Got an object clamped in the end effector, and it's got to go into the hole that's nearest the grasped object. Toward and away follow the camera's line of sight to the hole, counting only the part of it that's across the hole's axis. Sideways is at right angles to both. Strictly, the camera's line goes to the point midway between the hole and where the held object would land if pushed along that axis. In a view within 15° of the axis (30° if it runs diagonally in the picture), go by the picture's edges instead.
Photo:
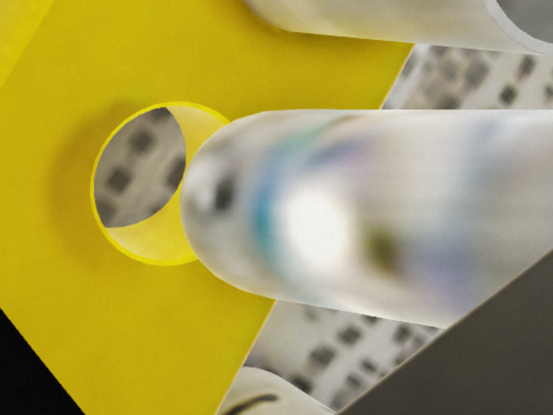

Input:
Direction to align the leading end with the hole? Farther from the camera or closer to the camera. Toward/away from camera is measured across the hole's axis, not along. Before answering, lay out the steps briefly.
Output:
Leading end at [238, 199], hole at [174, 184]
Gap along the axis ≈ 23.1 mm
Pushed straight in, it lands at [145, 160]
Its miss has a component of 36.5 px closer to the camera
Scale that way ≈ 9.49 px/mm
Offset = 36.5 / 9.49 = 3.8 mm
So: farther

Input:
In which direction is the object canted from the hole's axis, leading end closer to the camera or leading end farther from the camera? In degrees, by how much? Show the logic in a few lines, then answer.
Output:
Leading end at [238, 199]
30 mm back along its center line: [472, 219]
If it were straight, that would be at [408, 271]
The difference has a component of 43.4 px farther from the camera
At about 11.65 px/mm, that's 43.4 / 11.65 = 3.7 mm
Its tail end leans asin(3.7 / 30) = 7° that way, so its leading end points closer to the camera
So: closer, 7 degrees

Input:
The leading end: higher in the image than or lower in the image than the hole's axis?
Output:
higher

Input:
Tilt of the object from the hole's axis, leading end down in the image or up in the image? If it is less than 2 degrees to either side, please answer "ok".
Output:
down
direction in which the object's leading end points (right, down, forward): [-0.75, -0.01, 0.66]
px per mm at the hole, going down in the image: 10.0
